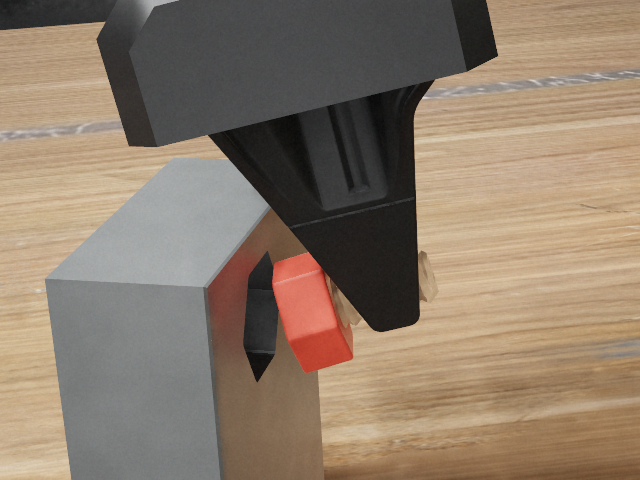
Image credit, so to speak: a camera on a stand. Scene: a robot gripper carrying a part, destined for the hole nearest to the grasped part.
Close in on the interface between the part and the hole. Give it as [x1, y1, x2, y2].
[180, 150, 480, 450]
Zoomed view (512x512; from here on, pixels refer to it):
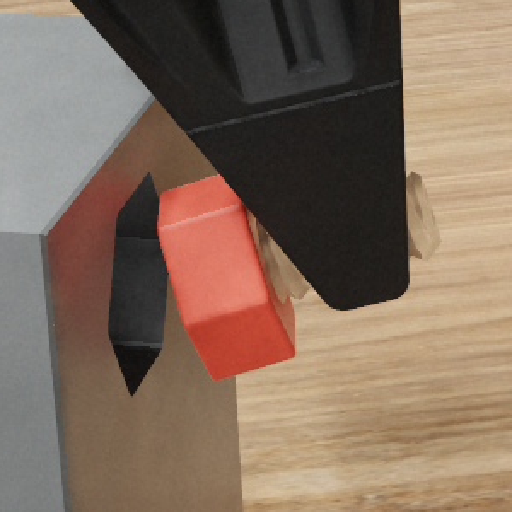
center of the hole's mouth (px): [140, 283]
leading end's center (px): [185, 287]
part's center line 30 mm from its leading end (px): [394, 223]
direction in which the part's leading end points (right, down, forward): [-0.95, 0.30, 0.11]
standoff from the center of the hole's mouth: 6 mm
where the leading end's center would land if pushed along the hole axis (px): [140, 284]

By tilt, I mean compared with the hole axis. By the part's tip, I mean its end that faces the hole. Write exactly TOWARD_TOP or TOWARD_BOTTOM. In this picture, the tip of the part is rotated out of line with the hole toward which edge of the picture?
TOWARD_BOTTOM

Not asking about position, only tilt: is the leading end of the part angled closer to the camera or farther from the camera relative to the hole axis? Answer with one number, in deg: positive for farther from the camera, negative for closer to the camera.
-6

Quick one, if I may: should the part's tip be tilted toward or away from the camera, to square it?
Away
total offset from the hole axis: 0 mm
